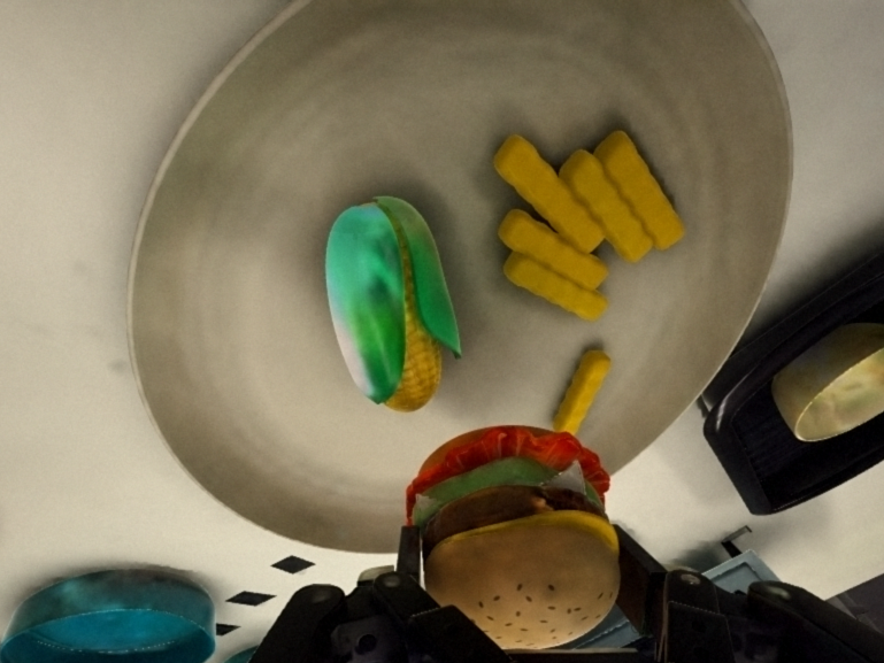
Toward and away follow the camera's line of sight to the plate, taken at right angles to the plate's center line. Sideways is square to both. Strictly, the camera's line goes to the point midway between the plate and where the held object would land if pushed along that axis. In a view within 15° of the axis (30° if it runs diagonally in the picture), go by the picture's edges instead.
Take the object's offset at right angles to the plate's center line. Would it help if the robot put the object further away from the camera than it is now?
No
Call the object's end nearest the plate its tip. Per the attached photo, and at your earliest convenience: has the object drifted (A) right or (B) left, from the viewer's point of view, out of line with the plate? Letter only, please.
B
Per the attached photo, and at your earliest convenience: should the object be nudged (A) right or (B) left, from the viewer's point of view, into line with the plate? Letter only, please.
A
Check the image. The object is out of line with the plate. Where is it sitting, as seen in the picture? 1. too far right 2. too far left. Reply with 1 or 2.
2
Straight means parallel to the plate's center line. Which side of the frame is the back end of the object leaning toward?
Left
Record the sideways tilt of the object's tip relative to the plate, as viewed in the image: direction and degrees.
Right, 14°
